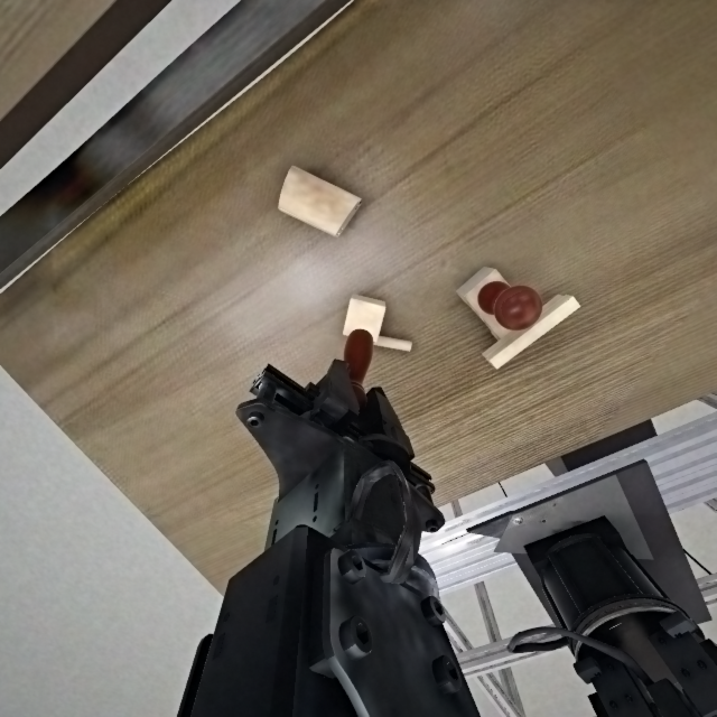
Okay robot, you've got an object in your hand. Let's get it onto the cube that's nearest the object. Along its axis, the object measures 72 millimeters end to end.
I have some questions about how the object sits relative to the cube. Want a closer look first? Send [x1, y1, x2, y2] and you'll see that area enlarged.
[290, 280, 420, 410]
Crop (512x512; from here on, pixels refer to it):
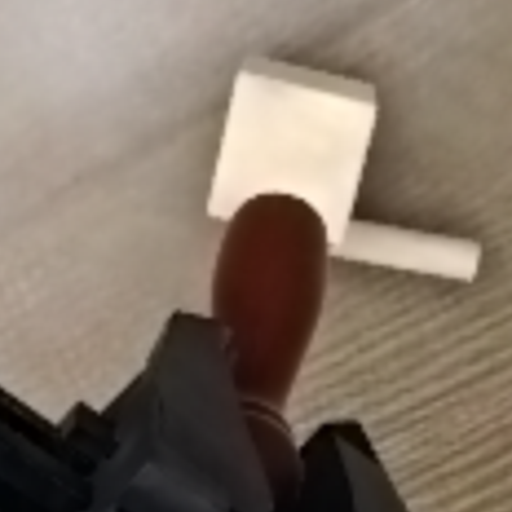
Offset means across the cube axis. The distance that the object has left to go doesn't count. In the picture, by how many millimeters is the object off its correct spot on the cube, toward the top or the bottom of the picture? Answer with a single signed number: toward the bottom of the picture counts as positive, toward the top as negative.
+4.3 mm
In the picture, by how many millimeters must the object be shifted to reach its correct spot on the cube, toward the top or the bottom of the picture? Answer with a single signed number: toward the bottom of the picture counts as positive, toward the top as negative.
-4.3 mm
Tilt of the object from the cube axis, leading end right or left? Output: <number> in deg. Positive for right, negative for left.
2
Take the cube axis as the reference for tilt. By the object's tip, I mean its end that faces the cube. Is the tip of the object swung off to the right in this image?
Yes.
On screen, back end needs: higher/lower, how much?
Higher, 15°
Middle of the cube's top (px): (290, 162)
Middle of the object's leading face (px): (278, 233)
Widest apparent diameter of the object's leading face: 100 px
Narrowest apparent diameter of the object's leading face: 85 px
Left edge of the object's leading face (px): (228, 231)
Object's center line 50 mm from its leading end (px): (246, 412)
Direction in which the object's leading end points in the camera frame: [0.10, -0.56, 0.82]
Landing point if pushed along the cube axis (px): (287, 183)
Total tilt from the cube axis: 15 degrees
